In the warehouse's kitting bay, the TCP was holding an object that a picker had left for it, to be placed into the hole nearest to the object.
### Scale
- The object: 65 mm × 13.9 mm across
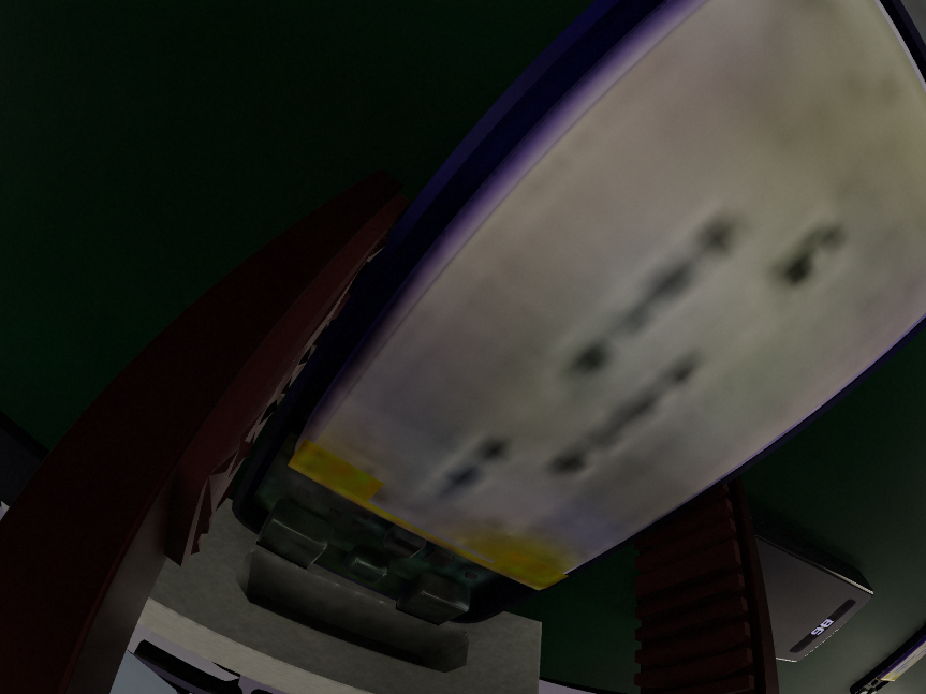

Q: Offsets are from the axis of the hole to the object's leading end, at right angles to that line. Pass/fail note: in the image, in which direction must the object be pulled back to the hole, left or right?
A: Right

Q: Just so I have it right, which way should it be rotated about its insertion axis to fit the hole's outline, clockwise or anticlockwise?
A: Clockwise

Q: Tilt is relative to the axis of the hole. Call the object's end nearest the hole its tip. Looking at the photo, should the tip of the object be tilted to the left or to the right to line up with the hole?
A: To the right.

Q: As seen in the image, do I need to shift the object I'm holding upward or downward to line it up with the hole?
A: downward
